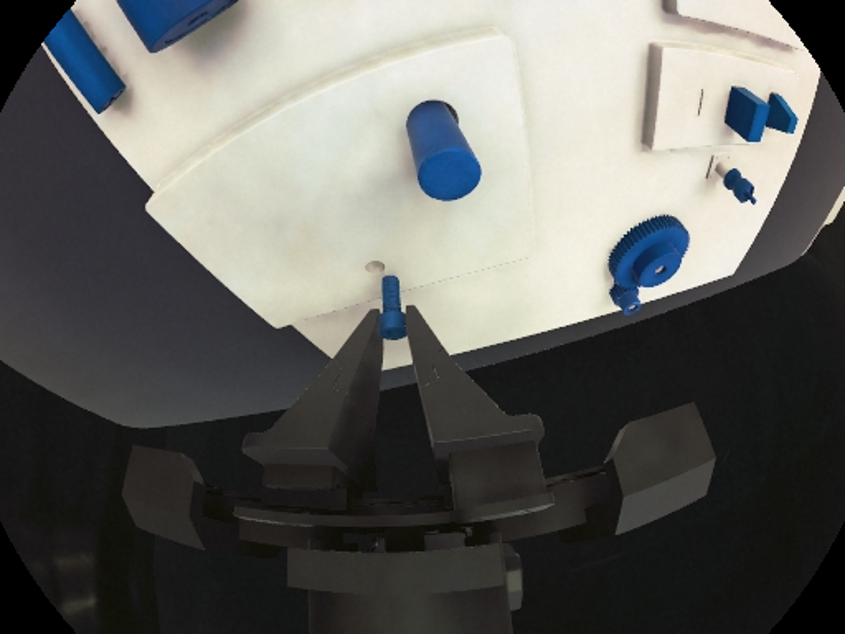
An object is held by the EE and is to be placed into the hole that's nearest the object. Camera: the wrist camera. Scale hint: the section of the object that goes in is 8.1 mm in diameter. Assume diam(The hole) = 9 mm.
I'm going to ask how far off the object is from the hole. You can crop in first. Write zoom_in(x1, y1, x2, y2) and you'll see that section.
zoom_in(290, 200, 460, 370)
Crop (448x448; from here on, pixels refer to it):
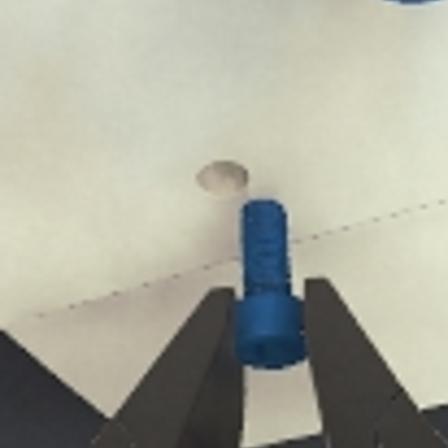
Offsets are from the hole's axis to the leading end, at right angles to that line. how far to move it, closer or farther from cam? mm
closer, 2.0 mm
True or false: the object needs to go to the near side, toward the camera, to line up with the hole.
True
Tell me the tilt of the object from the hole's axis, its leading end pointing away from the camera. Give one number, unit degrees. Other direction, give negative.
-3
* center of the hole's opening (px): [223, 179]
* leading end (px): [263, 211]
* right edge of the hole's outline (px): [248, 178]
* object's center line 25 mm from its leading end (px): [272, 336]
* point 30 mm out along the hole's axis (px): [227, 321]
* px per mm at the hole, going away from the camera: 3.8
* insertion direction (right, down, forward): [-0.11, -0.83, 0.55]
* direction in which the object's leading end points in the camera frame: [-0.11, -0.86, 0.50]
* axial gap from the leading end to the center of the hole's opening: 6.2 mm
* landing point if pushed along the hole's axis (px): [262, 185]
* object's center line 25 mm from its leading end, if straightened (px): [272, 332]
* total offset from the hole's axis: 7.2 mm
